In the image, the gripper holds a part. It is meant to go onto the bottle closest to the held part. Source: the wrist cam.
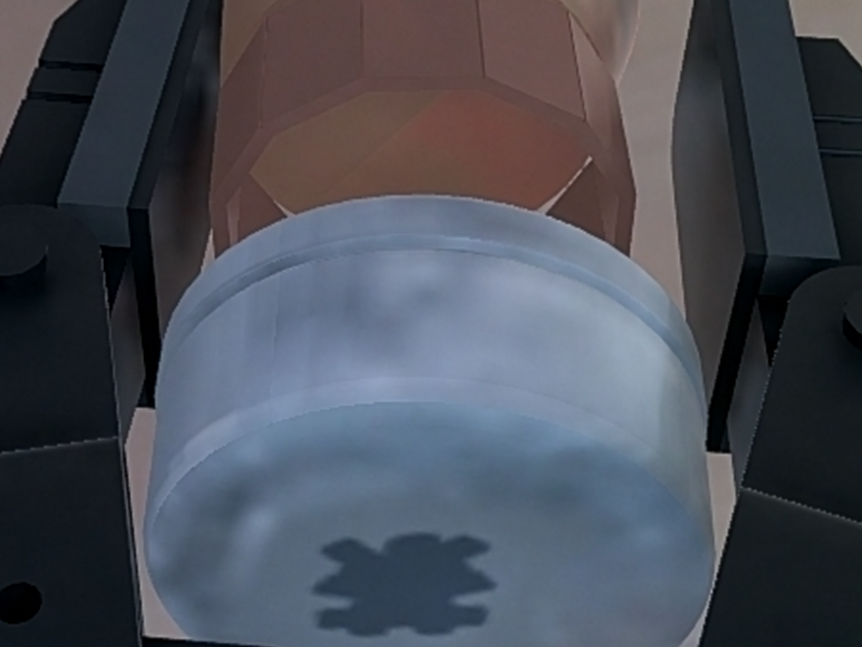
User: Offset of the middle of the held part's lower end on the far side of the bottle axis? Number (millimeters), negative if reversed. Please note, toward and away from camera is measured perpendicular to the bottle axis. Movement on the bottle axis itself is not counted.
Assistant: 2
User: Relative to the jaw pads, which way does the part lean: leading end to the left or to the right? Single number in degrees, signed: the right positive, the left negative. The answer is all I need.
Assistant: -1
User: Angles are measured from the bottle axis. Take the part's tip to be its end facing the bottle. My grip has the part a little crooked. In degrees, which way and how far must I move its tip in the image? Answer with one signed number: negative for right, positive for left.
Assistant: 3°
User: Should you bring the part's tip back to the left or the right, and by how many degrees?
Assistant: The left, 3°
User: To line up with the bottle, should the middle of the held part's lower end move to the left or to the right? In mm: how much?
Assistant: 0 mm
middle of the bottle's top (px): x=422, y=240
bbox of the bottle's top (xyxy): [207, 76, 635, 380]
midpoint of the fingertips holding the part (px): x=457, y=71
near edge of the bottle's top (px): x=417, y=71
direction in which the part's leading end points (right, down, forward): [0.06, -0.65, 0.76]
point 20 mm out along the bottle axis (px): x=428, y=435
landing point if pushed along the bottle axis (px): x=425, y=259
